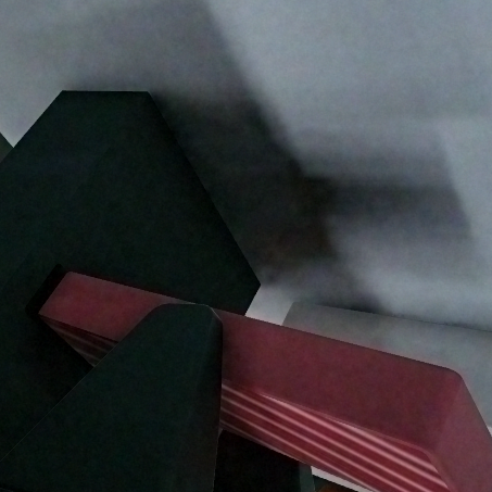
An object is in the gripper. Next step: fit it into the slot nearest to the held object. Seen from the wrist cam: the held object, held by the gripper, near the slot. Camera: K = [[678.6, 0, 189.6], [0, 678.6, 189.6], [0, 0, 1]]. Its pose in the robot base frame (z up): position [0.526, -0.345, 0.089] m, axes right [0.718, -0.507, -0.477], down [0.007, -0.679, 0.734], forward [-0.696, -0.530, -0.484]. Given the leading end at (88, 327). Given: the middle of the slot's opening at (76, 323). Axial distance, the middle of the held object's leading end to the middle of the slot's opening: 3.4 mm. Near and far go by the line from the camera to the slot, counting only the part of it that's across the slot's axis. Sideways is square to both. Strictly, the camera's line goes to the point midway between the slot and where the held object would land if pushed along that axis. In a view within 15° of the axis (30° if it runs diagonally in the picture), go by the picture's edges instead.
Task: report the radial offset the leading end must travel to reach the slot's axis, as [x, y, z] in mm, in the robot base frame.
[0.0, -0.1, 0.0]
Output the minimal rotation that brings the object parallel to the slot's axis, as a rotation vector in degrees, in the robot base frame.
[0, 3, -5]
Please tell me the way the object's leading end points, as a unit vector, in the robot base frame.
[-1.00, 0.04, -0.05]
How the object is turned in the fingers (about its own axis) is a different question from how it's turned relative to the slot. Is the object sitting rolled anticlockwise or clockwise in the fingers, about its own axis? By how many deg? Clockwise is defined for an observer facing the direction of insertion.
clockwise, 1°
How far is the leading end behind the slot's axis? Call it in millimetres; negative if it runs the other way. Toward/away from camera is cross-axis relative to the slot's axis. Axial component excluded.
-0.1
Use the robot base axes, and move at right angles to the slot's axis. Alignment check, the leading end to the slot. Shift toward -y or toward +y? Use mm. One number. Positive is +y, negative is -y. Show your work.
Move toward the bottom of the picture ≈ 0.0 mm, along [-0.05, -0.35, 0.93]
Move away from the viewer ≈ 0.1 mm, along [-0.13, -0.93, -0.36]
y: 0.0 × -0.35 + 0.1 × -0.93 = -0.1 mm
Answer: -0.1
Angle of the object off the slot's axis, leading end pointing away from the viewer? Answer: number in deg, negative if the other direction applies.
+6
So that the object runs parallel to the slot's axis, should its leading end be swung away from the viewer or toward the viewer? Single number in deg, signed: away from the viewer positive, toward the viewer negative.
-6
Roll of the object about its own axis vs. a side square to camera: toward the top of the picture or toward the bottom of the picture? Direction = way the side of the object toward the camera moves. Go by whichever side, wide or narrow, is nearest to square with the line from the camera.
up
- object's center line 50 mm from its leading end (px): (299, 399)
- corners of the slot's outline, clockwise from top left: (58, 261), (122, 335), (93, 381), (23, 310)
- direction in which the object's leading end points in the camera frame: [-0.72, -0.07, 0.69]
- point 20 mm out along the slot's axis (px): (151, 348)
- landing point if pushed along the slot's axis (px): (76, 323)
